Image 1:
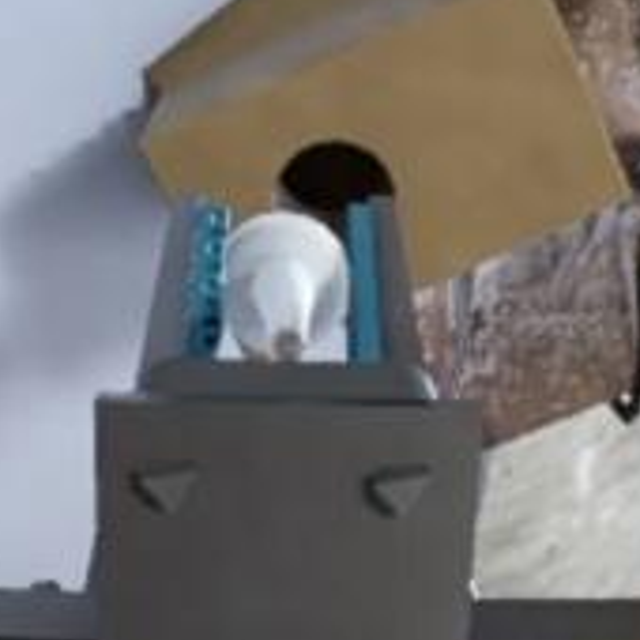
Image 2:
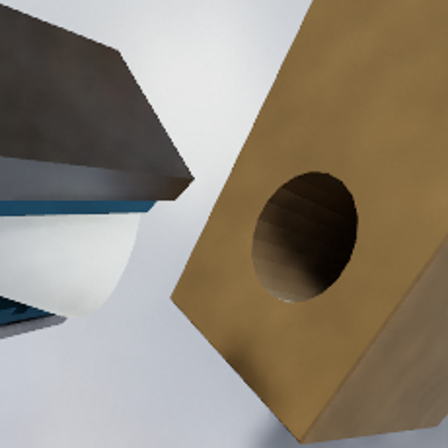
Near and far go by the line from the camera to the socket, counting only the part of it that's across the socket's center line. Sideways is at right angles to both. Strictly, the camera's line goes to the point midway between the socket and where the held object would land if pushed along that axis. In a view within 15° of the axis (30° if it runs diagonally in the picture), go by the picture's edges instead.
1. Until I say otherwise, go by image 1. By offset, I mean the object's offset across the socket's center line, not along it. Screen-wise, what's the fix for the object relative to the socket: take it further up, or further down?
Take it further up on the screen.
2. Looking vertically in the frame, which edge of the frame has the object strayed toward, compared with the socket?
The bottom edge
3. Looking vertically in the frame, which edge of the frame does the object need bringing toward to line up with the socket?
The top edge
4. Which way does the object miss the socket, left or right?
left
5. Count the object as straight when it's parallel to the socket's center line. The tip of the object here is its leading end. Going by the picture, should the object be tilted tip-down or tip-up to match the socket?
tip-up
